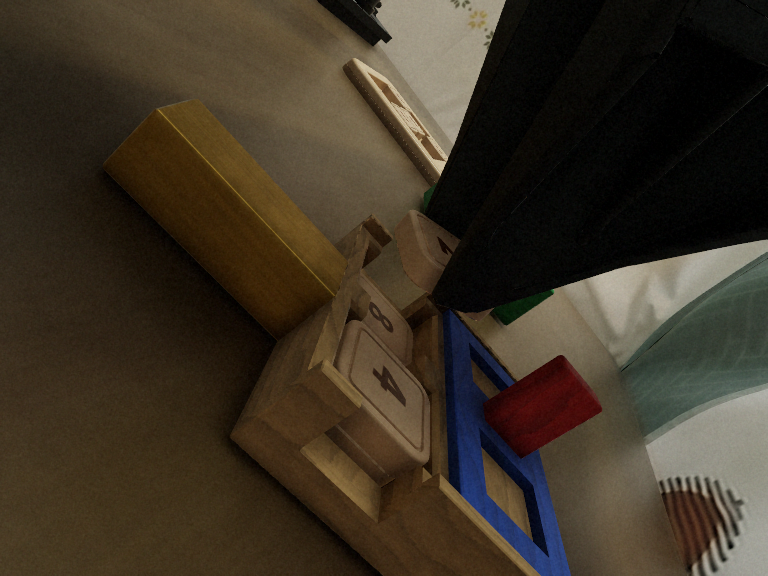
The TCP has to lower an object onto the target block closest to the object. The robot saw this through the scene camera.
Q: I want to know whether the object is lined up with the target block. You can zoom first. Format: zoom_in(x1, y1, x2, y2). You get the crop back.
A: zoom_in(220, 150, 500, 430)
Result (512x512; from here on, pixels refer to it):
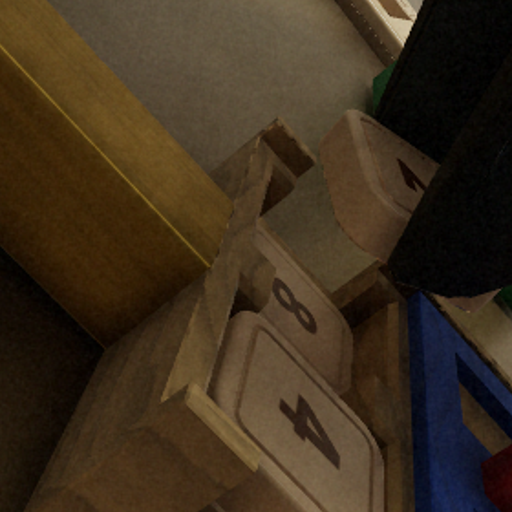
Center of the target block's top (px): (295, 306)
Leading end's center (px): (395, 225)
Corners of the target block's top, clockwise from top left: (245, 206), (356, 327), (351, 418), (220, 280)
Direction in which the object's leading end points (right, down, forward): [-0.62, 0.67, 0.41]
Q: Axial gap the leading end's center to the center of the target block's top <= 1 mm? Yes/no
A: No
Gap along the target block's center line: 20 mm
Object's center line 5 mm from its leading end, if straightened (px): (422, 206)
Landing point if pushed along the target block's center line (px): (295, 300)
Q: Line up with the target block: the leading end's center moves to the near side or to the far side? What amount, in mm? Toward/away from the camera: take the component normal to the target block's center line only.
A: Near side, 2 mm
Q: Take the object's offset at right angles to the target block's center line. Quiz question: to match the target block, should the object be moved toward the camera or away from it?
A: Toward it
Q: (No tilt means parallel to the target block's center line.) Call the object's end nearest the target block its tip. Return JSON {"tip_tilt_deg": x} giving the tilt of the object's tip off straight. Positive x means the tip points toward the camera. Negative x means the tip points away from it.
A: {"tip_tilt_deg": -6}
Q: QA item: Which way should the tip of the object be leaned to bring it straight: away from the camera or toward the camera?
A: The tip should be leaned 6° toward the camera.
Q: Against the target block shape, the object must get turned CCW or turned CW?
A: CW
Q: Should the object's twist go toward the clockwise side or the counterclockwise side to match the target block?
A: clockwise
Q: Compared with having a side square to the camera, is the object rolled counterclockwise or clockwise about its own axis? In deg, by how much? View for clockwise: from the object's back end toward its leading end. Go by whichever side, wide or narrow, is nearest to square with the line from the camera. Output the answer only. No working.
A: Counterclockwise, 32°
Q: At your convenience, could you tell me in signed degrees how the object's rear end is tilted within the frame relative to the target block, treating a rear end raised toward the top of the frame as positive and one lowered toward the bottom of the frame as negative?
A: +9°
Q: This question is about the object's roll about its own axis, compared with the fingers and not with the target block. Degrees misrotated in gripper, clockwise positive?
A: -2°
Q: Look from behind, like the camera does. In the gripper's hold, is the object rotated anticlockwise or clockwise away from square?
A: It's rotated anticlockwise by 2 degrees.
